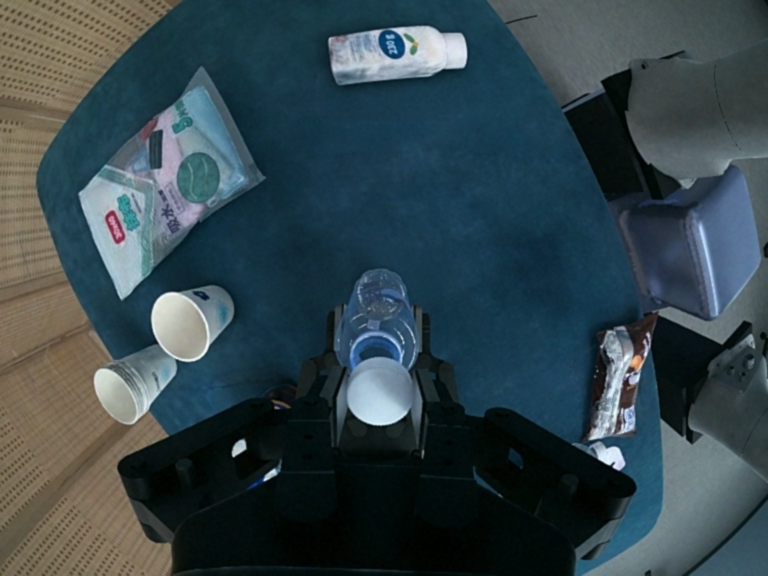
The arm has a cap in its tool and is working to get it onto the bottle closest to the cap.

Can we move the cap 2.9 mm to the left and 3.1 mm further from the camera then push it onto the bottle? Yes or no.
No. Tilt the cap's rear end 4° further from the camera, pivoting on its leading end. Then make that move, and guide it straight on.

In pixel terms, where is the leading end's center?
(380, 386)

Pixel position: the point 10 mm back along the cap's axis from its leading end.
(379, 395)

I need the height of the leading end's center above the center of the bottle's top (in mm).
29.2 mm

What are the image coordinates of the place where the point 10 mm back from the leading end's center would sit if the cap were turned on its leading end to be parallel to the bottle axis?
(379, 397)

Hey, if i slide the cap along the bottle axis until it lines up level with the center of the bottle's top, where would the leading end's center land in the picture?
(380, 361)

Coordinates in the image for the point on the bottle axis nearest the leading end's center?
(373, 391)
